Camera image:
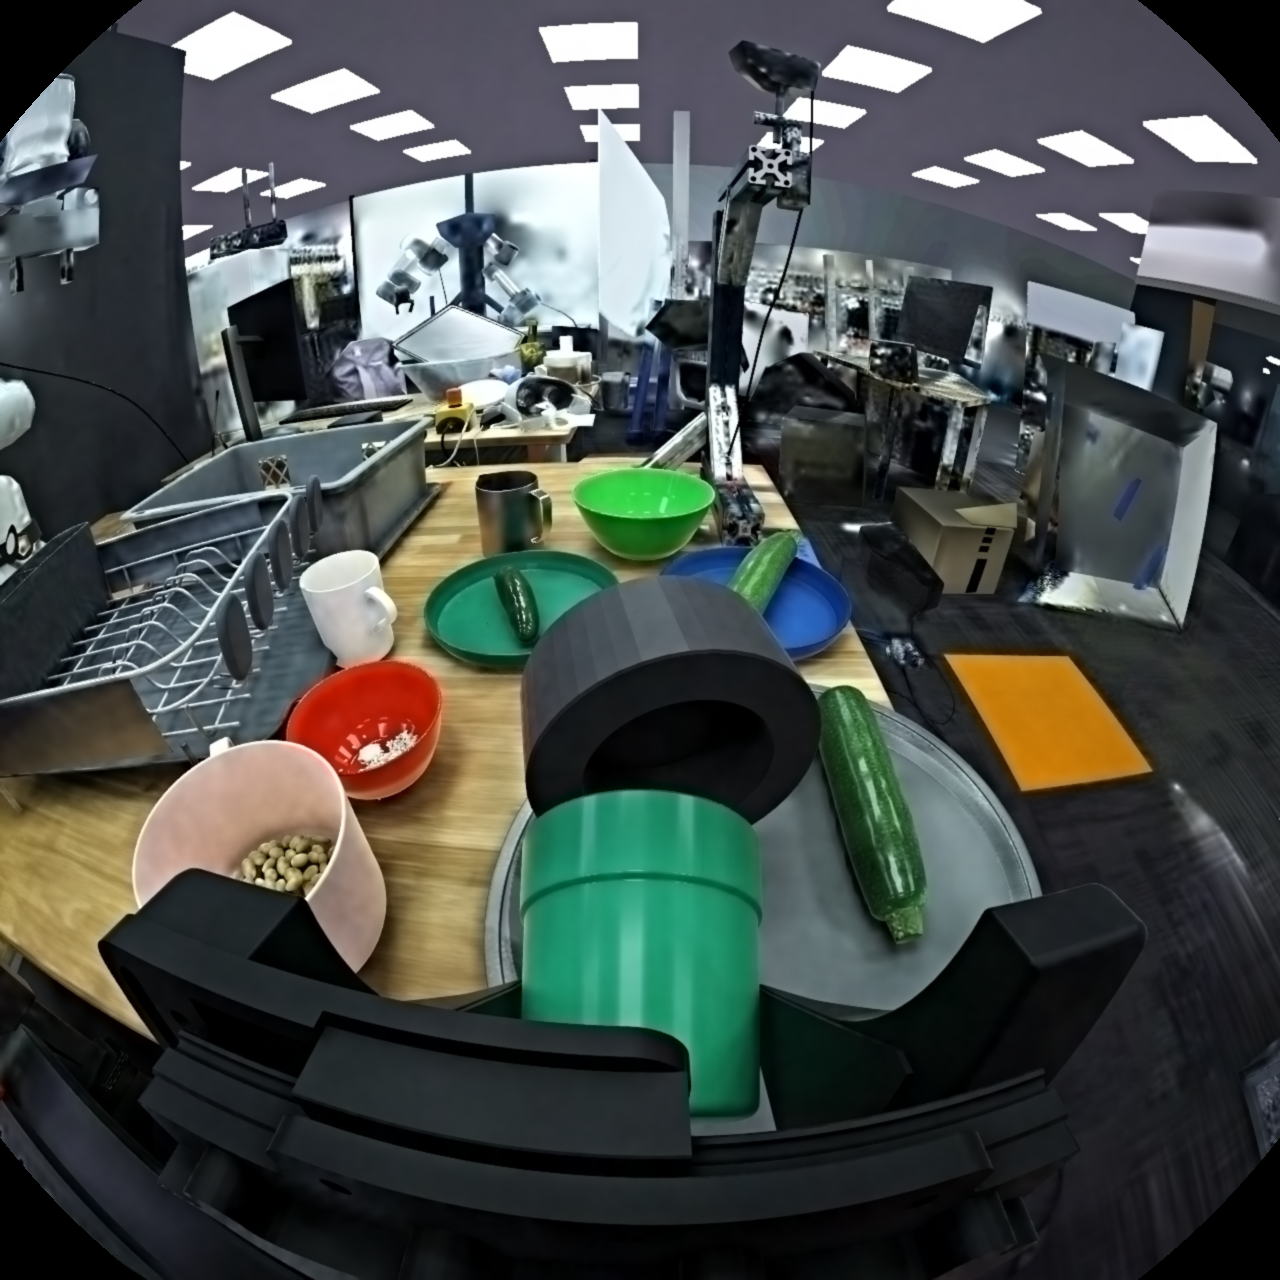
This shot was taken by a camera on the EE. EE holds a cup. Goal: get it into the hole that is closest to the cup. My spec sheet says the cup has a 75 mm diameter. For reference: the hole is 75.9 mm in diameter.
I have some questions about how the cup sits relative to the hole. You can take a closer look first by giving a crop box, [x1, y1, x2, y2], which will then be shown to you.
[310, 550, 890, 1130]
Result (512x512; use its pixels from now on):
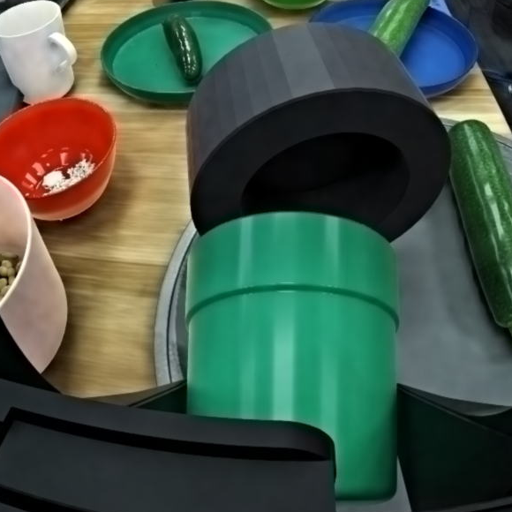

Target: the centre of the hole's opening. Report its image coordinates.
(327, 198)

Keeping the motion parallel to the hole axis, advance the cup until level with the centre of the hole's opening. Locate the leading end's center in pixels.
(273, 192)

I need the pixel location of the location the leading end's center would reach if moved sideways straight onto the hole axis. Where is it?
(352, 273)

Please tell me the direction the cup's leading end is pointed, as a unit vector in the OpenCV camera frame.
[0.01, -0.61, 0.80]

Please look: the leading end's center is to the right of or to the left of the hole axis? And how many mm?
left, 21 mm

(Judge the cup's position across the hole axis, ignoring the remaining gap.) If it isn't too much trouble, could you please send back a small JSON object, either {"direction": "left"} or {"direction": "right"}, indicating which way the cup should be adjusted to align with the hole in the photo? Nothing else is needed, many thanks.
{"direction": "right"}

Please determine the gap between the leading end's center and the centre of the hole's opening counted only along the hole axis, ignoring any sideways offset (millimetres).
40 mm

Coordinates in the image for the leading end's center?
(292, 272)

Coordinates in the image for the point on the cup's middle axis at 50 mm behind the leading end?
(291, 405)

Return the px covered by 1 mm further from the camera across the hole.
1.4

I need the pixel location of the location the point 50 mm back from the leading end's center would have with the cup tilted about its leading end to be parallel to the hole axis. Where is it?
(325, 400)

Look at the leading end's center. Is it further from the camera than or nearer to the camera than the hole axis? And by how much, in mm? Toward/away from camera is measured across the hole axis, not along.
nearer, 14 mm

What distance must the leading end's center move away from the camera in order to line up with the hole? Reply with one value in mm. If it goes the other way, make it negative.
+14

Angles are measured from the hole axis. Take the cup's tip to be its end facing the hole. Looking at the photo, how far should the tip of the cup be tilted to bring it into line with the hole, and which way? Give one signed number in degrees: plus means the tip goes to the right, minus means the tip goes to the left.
-12°

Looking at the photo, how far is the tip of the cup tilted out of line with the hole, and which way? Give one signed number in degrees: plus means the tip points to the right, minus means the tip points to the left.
12°

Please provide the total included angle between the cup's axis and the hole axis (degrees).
12 deg
